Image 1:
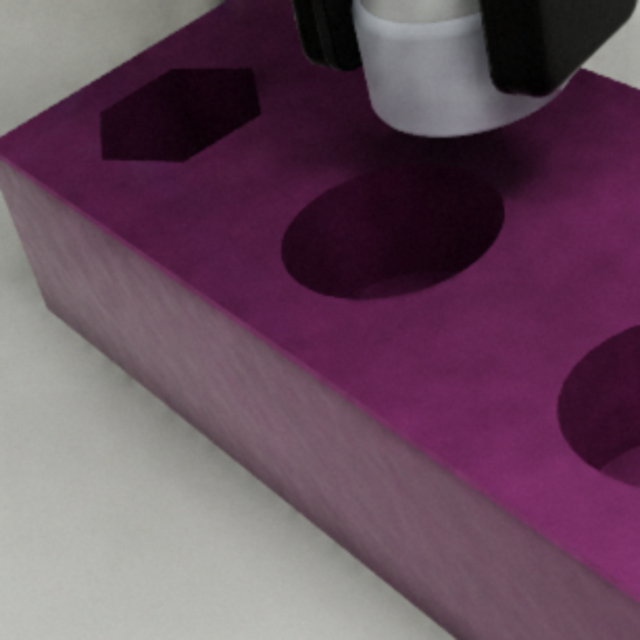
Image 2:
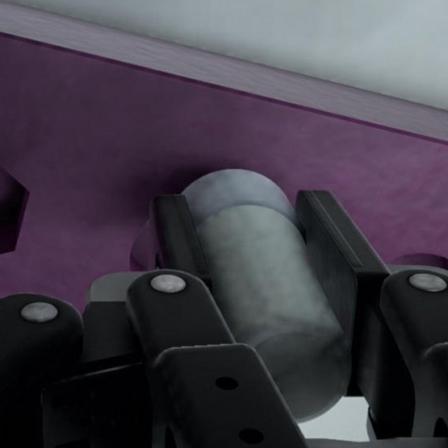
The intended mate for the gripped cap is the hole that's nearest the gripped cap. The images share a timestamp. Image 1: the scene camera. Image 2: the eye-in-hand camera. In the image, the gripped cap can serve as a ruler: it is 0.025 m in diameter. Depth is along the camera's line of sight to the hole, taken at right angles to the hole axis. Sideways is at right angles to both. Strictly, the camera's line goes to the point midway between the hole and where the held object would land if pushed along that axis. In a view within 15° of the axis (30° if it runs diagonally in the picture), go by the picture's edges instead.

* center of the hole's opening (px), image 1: [390, 229]
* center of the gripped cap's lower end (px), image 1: [472, 80]
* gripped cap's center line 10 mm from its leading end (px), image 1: [460, 10]
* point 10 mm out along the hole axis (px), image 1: [377, 165]
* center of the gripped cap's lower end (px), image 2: [229, 225]
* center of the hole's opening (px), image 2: [194, 260]
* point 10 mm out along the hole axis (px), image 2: [201, 282]
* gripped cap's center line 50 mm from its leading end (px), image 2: [288, 371]
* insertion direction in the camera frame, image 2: [-0.01, -0.31, 0.95]
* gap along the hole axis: 13.9 mm
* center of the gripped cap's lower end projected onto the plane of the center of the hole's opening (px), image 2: [218, 198]
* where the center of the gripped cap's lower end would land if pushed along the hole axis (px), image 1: [486, 171]

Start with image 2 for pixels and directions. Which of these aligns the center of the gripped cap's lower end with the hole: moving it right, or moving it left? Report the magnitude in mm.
left, 9.4 mm

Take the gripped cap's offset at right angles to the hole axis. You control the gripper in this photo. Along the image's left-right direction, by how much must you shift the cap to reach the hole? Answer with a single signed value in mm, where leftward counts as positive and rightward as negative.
+9.4 mm

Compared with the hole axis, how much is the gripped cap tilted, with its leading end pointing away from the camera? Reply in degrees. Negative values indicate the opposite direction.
-0.2

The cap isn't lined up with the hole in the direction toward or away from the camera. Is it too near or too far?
Too near

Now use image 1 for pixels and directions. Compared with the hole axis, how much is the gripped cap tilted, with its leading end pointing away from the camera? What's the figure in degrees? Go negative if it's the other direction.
0.0
